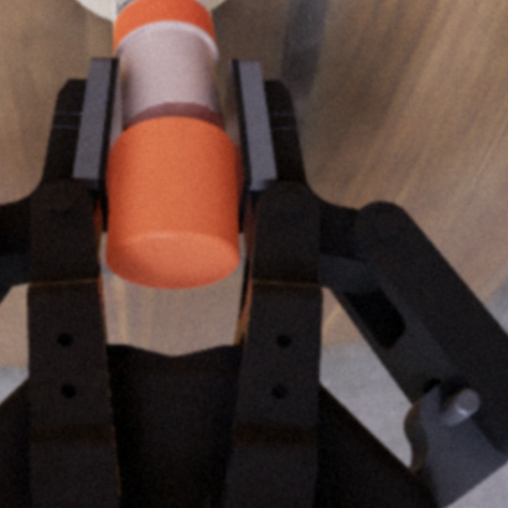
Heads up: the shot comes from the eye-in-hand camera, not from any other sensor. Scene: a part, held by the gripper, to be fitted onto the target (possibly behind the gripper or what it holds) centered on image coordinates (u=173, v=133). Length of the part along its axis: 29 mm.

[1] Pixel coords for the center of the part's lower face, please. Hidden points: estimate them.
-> x=173, y=152

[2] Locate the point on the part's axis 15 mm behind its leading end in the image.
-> x=173, y=209

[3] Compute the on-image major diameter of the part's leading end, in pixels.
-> 120 px

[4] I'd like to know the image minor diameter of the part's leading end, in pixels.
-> 68 px

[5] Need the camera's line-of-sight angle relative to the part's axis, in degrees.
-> 55°

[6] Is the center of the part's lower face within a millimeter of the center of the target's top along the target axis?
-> No

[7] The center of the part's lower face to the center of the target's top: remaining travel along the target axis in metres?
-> 0.0068 m

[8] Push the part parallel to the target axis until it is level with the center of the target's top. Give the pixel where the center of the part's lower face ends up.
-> x=171, y=129

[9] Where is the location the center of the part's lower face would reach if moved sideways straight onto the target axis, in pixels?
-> x=176, y=156

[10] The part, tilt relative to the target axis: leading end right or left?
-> Right

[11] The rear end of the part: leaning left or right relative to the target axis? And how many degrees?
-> Left, 5°

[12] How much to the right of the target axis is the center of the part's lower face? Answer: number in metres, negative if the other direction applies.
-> -0.0004

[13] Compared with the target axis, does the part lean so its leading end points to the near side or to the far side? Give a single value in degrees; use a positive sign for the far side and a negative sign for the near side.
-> 0
